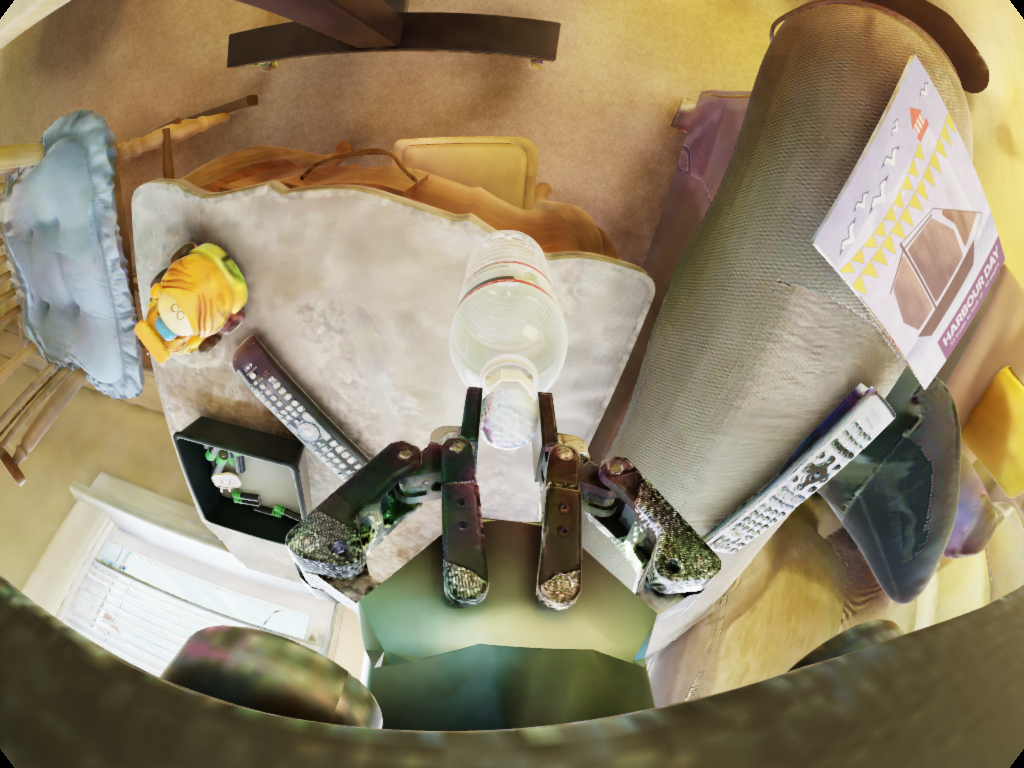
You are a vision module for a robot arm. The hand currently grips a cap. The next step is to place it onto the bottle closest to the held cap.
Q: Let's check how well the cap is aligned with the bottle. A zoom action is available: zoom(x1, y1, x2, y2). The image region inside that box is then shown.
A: zoom(460, 350, 570, 460)
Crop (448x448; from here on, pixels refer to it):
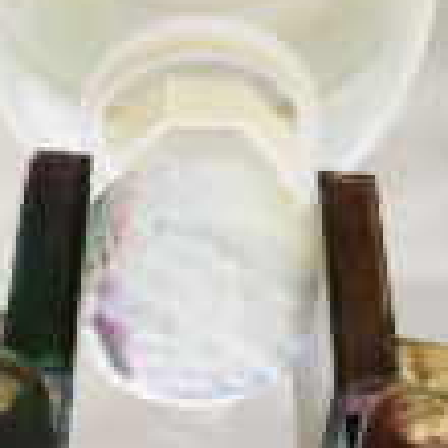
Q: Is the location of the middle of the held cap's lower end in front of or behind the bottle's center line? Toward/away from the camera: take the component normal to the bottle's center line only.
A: Behind
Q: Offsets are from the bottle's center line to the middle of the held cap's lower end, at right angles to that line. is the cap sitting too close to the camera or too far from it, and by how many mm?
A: too far from the camera, 6 mm
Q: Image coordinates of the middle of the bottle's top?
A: [200, 195]
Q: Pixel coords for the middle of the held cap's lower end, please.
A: [194, 257]
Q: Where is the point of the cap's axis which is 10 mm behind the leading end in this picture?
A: [195, 315]
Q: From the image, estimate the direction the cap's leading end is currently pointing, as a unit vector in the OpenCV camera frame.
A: [-0.01, -0.55, 0.84]
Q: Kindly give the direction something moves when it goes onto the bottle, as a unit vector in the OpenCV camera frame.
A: [-0.01, -0.56, 0.83]
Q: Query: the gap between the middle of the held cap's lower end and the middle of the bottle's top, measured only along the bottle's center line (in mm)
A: 4
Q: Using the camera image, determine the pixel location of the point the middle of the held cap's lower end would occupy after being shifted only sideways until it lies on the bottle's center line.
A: [201, 214]
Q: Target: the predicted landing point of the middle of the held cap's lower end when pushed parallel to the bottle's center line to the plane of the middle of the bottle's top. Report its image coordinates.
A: [194, 238]
